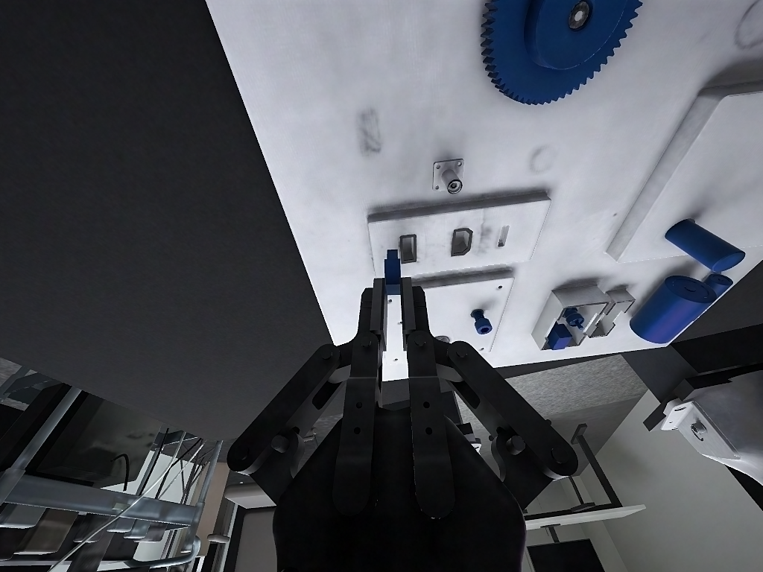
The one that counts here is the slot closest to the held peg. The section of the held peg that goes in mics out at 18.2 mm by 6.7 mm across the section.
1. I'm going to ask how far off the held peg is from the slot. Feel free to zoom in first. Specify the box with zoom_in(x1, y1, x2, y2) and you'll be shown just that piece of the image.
zoom_in(330, 220, 430, 320)
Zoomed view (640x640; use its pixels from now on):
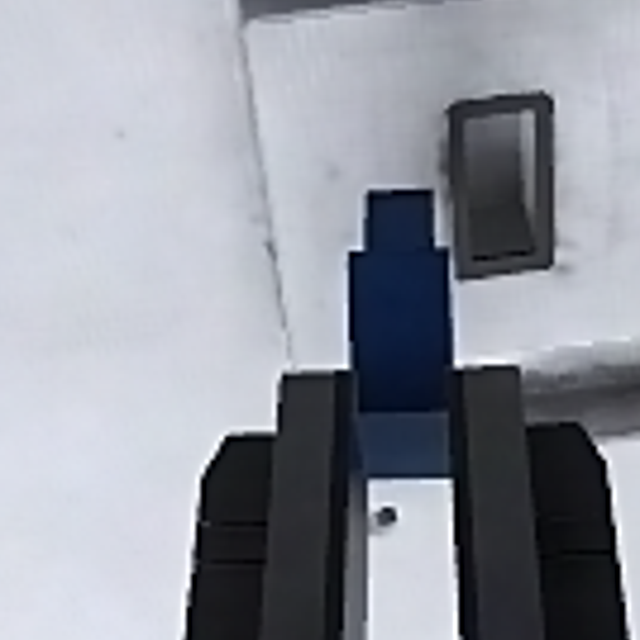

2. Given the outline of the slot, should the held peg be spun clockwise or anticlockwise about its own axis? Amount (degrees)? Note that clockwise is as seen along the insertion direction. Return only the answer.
0 degrees

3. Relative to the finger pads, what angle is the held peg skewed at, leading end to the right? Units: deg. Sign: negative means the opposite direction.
0

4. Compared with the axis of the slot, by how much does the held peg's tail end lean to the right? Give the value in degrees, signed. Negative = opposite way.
-7

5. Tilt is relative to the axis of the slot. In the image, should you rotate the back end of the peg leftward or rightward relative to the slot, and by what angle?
Rightward, 7°

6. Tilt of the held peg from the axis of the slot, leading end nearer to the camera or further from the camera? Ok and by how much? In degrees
Nearer, 3 degrees

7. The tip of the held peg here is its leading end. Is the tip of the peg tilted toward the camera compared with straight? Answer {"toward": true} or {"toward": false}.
{"toward": true}

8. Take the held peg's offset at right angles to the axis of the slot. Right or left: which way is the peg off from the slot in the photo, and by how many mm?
Left, 12 mm

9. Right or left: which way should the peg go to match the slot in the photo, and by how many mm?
Right, 12 mm

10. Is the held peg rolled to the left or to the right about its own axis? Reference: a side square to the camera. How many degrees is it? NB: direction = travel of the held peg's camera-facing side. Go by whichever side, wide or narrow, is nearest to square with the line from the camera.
Left, 3 degrees

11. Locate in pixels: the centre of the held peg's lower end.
(403, 257)

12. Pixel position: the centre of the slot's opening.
(501, 188)

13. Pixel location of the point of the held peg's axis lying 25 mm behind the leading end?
(404, 439)

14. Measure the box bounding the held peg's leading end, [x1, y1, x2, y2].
[365, 188, 440, 320]

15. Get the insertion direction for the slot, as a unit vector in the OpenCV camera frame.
[-0.08, -0.69, 0.72]

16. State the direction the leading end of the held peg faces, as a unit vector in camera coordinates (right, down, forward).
[0.03, -0.75, 0.66]

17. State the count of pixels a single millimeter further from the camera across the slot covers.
7.4

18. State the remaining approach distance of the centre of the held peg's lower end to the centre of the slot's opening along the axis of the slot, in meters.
0.011 m

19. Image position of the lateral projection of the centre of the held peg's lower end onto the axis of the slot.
(517, 250)

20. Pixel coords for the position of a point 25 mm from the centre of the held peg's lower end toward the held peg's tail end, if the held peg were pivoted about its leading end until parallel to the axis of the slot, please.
(434, 424)

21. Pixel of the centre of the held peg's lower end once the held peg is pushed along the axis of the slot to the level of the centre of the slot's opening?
(392, 195)
